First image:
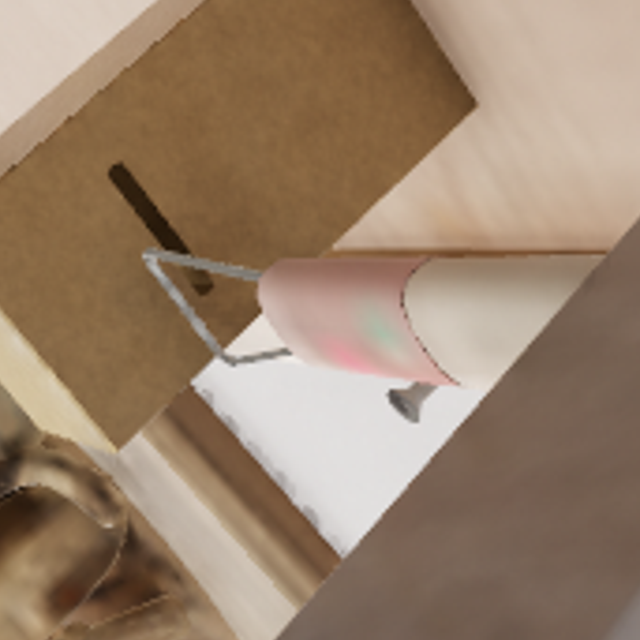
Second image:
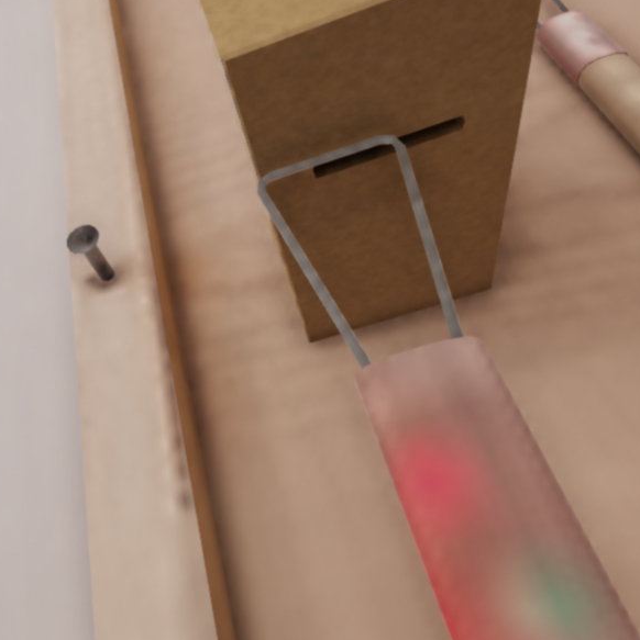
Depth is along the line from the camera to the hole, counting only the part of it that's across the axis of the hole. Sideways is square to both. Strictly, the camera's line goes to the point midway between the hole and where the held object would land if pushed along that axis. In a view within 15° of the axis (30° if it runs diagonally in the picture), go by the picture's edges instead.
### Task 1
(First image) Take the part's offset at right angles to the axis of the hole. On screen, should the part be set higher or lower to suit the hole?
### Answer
higher
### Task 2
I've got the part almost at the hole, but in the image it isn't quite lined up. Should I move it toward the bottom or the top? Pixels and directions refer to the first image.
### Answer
top
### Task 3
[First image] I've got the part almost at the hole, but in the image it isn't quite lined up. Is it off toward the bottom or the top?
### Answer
bottom
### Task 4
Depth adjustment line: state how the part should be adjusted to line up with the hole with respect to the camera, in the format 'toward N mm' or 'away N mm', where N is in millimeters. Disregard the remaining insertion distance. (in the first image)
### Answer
toward 2.8 mm
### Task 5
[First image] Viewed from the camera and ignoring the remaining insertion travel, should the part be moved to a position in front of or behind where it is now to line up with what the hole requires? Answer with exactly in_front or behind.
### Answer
in_front
